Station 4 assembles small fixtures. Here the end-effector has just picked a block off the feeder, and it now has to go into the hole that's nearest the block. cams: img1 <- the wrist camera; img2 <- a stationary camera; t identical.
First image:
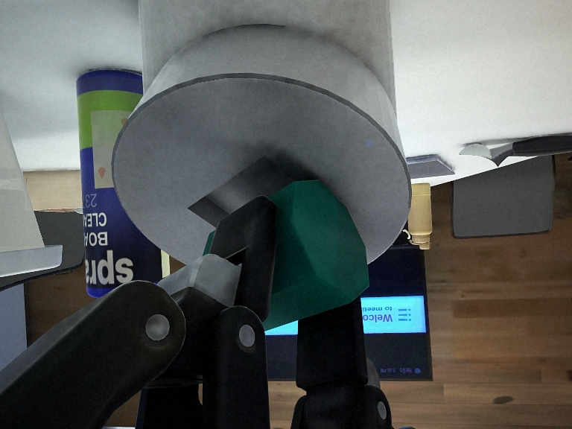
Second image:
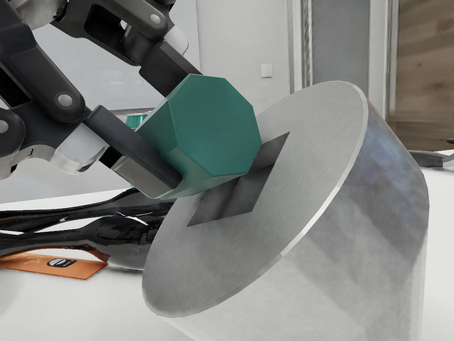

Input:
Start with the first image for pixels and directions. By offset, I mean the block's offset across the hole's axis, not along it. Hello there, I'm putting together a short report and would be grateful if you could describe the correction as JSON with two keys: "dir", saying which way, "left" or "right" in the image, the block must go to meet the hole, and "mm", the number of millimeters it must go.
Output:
{"dir": "left", "mm": 10.8}
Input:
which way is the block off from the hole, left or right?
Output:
right
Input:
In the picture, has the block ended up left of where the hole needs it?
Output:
No
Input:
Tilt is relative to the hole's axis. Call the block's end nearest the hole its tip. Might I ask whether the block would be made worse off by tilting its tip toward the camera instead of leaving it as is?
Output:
No
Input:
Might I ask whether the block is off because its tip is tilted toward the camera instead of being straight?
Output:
No
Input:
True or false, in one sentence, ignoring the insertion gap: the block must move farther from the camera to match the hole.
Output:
True, it must move farther from the camera.
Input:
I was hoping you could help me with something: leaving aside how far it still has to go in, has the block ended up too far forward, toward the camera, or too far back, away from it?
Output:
forward
